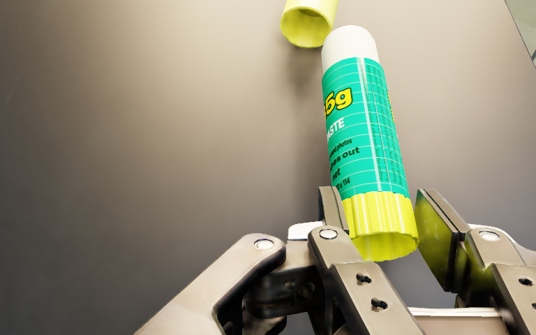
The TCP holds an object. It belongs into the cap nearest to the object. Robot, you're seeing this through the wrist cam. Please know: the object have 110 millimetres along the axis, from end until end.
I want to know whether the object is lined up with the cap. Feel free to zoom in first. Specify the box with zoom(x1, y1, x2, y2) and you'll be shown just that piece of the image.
zoom(230, 0, 500, 270)
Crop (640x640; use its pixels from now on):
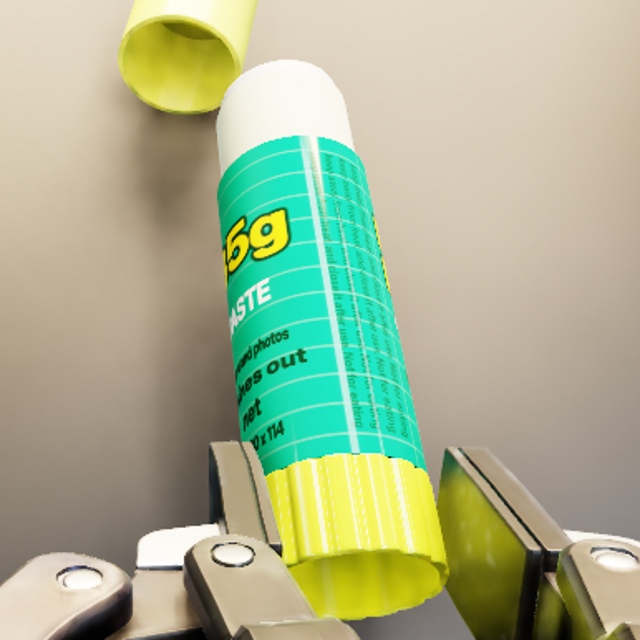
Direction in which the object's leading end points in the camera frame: [-0.01, -0.84, 0.54]
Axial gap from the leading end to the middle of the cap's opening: 24.2 mm
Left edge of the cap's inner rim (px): [122, 54]
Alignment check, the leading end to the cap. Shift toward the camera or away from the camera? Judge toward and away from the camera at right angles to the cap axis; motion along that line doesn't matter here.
Away
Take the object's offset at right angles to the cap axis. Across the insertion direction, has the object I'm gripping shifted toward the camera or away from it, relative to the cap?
It has shifted toward the camera.
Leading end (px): [278, 104]
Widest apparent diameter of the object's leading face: 119 px
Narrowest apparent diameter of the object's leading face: 86 px
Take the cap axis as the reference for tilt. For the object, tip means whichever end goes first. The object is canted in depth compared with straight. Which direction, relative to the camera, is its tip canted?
Away from the camera
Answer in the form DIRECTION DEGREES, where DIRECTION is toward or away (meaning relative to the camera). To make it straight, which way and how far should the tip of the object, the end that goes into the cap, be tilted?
toward 2
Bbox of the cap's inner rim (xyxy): [123, 19, 235, 111]
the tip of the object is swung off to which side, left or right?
left
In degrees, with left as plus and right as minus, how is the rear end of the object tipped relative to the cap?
-14°
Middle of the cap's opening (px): [178, 67]
